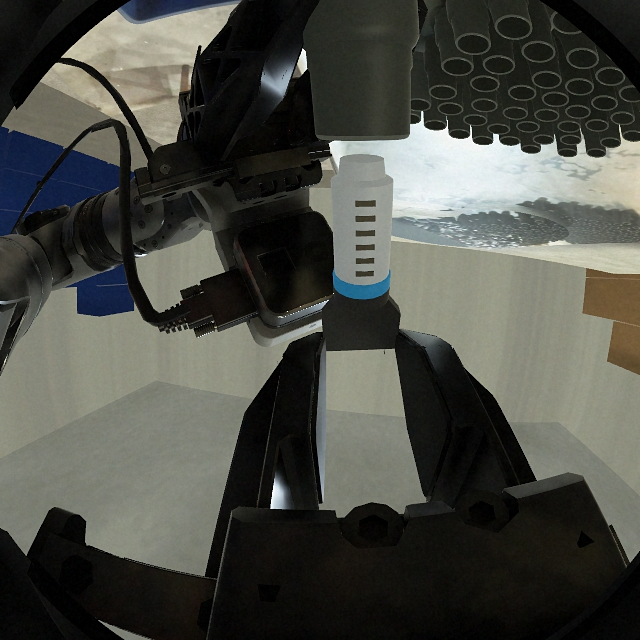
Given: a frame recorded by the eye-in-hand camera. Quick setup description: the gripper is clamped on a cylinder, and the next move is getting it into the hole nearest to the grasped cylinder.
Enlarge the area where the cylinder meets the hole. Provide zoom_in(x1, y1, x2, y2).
zoom_in(250, 80, 540, 370)
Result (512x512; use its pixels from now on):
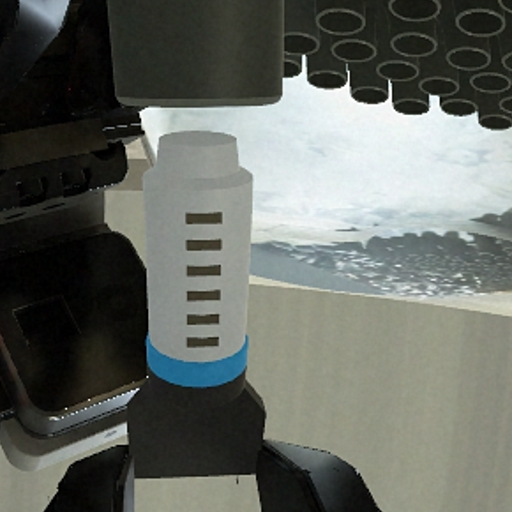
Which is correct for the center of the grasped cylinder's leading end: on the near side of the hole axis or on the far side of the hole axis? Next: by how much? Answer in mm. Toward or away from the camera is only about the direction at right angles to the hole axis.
Can't tell exactly from this view: somewhere between 4.0 mm to the near side and 7.0 mm to the far side. I'd look again from closer, or from another side.
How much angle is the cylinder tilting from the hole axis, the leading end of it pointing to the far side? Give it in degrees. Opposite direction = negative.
-3
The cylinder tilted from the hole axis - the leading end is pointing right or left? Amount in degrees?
1° right
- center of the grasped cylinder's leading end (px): (197, 137)
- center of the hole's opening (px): (199, 99)
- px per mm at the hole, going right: 7.9
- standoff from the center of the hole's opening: 5.1 mm
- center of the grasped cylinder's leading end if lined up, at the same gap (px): (200, 137)
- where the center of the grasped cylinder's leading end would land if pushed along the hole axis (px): (196, 99)
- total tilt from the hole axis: 3°
